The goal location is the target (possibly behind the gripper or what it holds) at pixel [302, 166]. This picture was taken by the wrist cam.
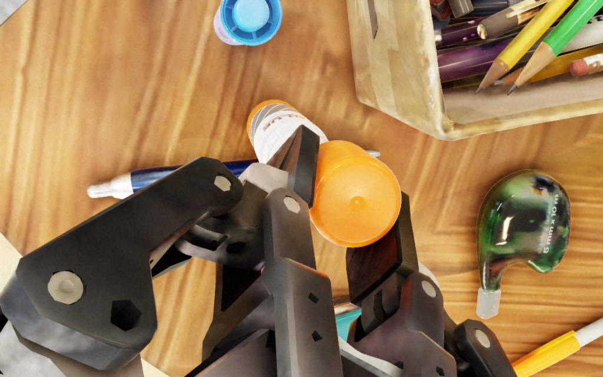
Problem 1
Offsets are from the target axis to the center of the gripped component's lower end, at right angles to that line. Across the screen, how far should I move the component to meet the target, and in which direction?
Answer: 9.0 mm to the left
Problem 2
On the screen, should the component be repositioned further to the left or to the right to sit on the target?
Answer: It should be repositioned further to the left.
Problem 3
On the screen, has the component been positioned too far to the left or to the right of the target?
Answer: It has been positioned too far to the right.
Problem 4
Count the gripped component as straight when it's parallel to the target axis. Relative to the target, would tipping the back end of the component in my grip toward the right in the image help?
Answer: No
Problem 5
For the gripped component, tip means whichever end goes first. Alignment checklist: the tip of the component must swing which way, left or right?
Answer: right
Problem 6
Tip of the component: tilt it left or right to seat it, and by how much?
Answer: Right by 3°
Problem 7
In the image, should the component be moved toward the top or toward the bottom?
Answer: Top
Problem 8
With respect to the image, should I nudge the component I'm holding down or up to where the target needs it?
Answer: up
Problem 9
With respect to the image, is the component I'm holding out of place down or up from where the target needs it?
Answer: down
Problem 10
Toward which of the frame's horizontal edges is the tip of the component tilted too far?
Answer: Toward the top edge
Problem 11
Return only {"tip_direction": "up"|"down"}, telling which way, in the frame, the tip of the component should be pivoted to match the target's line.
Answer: {"tip_direction": "down"}
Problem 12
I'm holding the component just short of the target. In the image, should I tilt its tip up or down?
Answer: Down
